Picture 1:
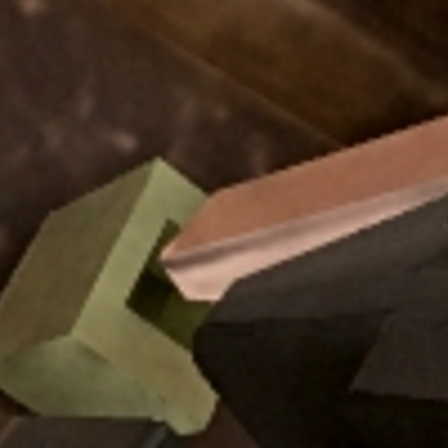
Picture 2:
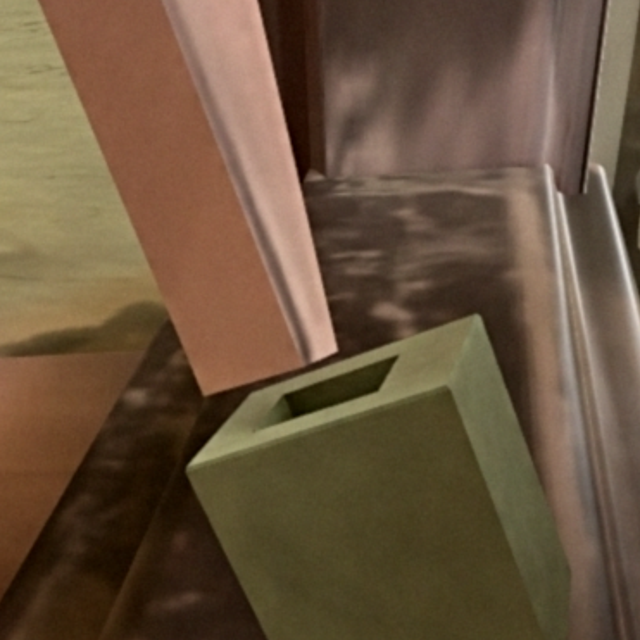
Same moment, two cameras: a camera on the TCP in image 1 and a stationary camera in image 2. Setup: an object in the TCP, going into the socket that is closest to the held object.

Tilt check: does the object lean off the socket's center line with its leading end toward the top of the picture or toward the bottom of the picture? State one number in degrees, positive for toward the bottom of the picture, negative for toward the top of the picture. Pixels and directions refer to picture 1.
-10

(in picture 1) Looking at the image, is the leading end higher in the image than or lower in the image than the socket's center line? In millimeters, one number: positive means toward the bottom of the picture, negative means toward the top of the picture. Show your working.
Leading end at [200, 244], socket at [180, 285]
Gap along the axis ≈ 5.5 mm
Pushed straight in, it lands at [184, 251]
Its miss has a component of 30.6 px toward the top of the picture
Scale that way ≈ 6.15 px/mm
Offset = 30.6 / 6.15 = 5.0 mm
Answer: -5.0

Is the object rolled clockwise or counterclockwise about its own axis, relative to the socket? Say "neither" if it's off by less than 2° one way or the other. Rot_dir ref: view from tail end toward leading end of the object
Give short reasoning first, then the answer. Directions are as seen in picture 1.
Across its leading end, its midline runs from [186, 223] to [215, 265]
Matched to the socket, that would run from [183, 228] to [218, 260]
So it's rolled about 14° clockwise
Answer: Clockwise

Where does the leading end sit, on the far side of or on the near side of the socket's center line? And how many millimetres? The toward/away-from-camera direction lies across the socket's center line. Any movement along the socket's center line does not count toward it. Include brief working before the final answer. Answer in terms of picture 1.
Picture 1: leading end at [200, 244], socket at [180, 285]
Picture 2: leading end at [269, 374], socket at [326, 393]
Let g be the gap along the axis, d the offset away from picture 1's camera, and s the offset downward in picture 1
s ≈ -5.0 mm
In picture 1 it looks 5.6 mm out along the axis: 0.53 g + 0.85 d + 0.02 s = 5.6
In picture 2 it looks 5.3 mm out along the axis: 0.97 g + 0.21 d + 0.13 s = 5.3
Solving: g = 5.4 mm, d = 3.3 mm
Answer: 3.3 mm to the far side

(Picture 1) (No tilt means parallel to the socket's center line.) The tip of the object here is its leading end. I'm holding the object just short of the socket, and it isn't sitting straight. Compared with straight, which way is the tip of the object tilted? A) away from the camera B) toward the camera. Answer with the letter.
B

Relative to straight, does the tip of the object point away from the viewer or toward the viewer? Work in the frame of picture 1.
toward
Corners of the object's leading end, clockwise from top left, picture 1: [215, 191], [243, 232], [186, 299], [156, 257]
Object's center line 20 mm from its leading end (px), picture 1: [281, 235]
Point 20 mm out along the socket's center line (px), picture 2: [266, 252]
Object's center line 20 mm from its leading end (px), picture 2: [222, 226]
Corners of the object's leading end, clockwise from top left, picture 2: [203, 396], [240, 380], [338, 351], [302, 367]
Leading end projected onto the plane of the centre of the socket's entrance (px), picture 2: [285, 410]

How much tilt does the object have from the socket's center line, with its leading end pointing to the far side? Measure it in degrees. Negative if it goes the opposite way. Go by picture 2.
-9

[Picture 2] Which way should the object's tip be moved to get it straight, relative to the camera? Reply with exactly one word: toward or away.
away
